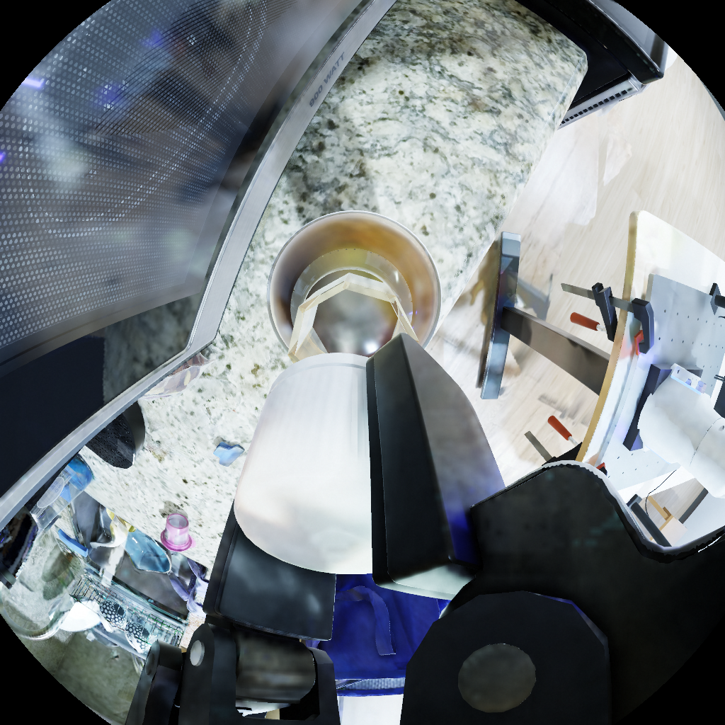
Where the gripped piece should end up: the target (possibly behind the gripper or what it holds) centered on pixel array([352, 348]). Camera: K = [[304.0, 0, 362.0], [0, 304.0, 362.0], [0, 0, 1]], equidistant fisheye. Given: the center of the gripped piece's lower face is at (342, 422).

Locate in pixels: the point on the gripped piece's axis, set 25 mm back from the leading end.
(330, 538)
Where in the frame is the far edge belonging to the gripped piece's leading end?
(338, 471)
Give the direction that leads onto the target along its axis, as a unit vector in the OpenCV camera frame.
[0.00, -0.35, 0.94]
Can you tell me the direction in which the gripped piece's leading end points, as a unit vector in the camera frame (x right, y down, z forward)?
[0.02, -0.49, 0.87]
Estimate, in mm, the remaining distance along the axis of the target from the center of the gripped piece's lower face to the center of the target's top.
4.4 mm
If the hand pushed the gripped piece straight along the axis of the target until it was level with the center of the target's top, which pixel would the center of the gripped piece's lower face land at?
(343, 410)
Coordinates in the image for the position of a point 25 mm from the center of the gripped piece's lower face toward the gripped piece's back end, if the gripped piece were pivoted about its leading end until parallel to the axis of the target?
(332, 523)
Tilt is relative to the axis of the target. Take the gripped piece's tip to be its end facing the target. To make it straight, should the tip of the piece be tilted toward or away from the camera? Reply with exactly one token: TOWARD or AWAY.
AWAY
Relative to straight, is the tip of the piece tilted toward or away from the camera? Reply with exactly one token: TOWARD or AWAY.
TOWARD
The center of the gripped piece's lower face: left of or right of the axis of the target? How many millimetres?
Left, 0.5 mm
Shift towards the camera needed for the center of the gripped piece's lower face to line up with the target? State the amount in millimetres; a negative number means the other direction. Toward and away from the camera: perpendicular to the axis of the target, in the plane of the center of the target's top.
13.7
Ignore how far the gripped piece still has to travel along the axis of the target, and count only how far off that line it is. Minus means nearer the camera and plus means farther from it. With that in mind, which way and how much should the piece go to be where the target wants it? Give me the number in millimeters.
-13.7 mm
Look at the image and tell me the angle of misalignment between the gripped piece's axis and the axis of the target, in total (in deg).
9.0°
